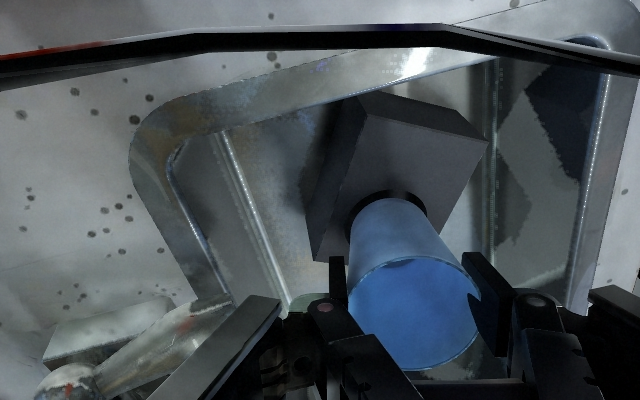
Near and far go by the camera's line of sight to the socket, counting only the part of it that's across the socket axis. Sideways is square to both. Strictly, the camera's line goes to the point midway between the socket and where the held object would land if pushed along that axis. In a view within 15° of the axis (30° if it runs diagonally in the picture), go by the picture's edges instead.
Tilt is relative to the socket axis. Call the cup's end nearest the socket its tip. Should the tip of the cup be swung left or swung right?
It should be swung left.

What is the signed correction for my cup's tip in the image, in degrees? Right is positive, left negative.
-4°

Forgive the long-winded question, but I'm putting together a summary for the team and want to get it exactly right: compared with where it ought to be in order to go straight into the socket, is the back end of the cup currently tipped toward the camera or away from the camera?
Toward

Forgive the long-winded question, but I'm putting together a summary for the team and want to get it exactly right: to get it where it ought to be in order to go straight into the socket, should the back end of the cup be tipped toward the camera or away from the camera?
Away

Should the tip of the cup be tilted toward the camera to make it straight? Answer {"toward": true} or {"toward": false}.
{"toward": true}
